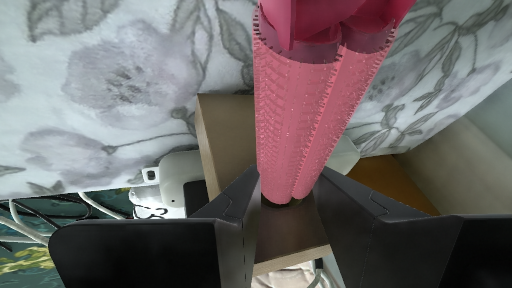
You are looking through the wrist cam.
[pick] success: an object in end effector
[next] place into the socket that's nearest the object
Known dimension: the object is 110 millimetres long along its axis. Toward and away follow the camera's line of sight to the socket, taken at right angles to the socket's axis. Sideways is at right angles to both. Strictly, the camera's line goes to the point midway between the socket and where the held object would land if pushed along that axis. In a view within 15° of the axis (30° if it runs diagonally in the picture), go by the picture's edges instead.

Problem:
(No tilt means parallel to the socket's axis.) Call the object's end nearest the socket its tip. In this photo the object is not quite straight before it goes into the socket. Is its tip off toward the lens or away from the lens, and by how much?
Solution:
Away from the lens, 20°
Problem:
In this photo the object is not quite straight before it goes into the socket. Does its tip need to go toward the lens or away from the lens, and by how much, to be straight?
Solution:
Toward the lens, 20°
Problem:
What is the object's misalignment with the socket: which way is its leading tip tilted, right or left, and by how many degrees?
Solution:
Right, 7 degrees
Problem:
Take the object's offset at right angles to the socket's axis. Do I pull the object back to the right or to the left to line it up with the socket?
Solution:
left
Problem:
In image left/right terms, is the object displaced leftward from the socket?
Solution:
No
